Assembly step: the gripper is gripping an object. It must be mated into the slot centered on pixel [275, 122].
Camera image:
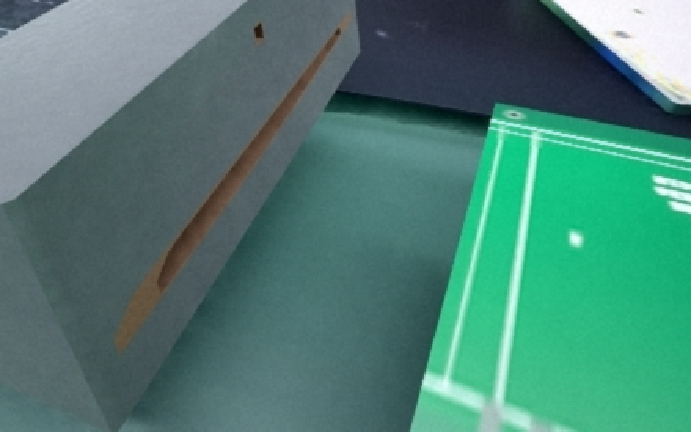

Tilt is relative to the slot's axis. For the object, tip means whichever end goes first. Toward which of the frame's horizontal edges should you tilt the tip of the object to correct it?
Toward the bottom edge
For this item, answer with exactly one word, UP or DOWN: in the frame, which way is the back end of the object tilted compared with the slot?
DOWN
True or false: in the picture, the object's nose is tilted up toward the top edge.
True
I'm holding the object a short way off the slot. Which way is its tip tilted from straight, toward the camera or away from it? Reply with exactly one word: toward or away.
toward
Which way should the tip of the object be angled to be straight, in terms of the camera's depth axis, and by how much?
Away from the camera, 5°
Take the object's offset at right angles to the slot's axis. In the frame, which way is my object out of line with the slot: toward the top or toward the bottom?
bottom
